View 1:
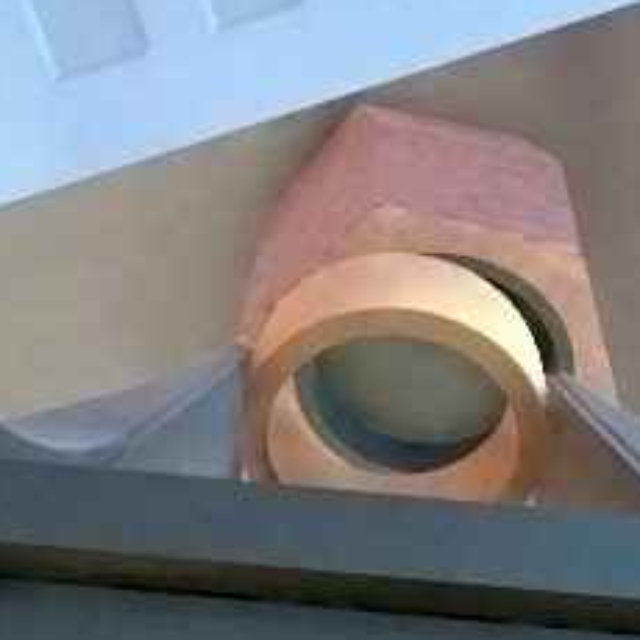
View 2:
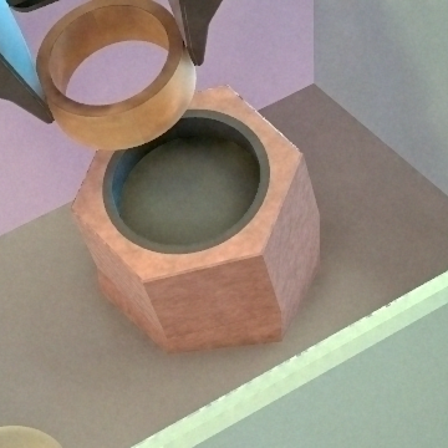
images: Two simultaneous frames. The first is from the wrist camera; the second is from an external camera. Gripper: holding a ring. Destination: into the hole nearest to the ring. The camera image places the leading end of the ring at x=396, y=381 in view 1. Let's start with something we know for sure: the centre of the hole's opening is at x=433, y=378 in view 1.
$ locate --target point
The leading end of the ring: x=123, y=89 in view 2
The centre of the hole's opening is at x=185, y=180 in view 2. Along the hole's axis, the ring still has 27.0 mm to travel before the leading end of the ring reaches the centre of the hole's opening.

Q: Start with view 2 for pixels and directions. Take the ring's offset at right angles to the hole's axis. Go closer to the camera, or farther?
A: Closer.
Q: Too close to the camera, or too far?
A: Too far.
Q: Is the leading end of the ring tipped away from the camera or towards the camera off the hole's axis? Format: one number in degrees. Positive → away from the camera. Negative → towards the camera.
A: -2
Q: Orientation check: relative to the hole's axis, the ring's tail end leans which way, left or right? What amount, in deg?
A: 1° left
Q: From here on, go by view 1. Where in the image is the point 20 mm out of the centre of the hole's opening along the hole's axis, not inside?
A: x=434, y=449
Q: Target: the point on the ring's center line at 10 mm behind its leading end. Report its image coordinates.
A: x=393, y=420
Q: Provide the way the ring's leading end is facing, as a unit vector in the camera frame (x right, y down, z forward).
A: [0.04, -0.53, 0.85]
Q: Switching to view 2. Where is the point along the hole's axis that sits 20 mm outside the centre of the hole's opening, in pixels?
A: x=171, y=141
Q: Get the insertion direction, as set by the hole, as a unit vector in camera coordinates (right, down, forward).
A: [0.17, 0.51, 0.84]
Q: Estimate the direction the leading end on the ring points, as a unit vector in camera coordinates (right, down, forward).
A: [0.21, 0.53, 0.82]
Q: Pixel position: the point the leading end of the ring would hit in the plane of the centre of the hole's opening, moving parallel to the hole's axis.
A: x=144, y=142
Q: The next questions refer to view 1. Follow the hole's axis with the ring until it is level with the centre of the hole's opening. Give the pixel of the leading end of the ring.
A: x=399, y=288
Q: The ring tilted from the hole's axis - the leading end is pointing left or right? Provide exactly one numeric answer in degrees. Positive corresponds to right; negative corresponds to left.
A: +1
